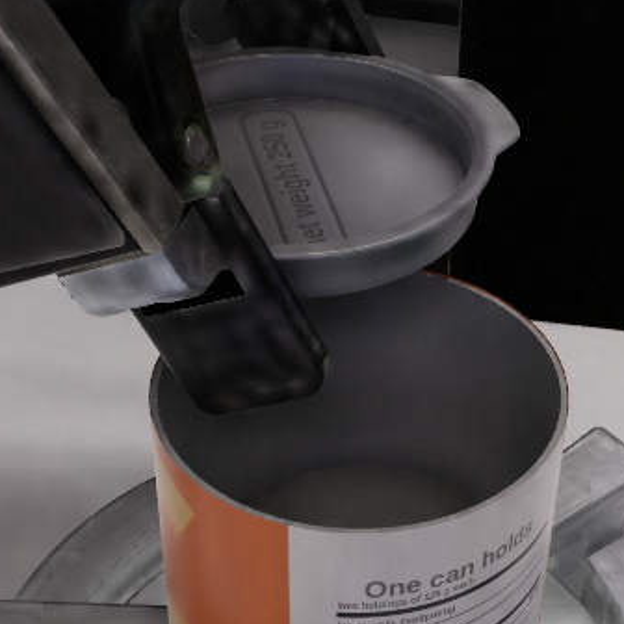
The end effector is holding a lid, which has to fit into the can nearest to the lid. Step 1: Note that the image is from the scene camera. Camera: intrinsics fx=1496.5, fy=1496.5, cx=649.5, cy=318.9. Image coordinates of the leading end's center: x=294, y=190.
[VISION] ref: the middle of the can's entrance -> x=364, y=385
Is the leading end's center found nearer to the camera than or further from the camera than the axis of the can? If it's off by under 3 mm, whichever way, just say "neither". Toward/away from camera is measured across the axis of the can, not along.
Further

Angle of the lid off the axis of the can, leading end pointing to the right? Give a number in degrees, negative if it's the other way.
2

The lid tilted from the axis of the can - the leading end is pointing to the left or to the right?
Right

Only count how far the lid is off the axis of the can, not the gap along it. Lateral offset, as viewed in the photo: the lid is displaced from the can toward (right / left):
Left

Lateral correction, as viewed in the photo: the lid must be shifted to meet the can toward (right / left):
Right
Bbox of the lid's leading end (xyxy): [103, 100, 476, 298]
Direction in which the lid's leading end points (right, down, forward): [-0.10, 0.79, 0.60]
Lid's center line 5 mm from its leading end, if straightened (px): x=294, y=164
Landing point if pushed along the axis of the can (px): x=295, y=260
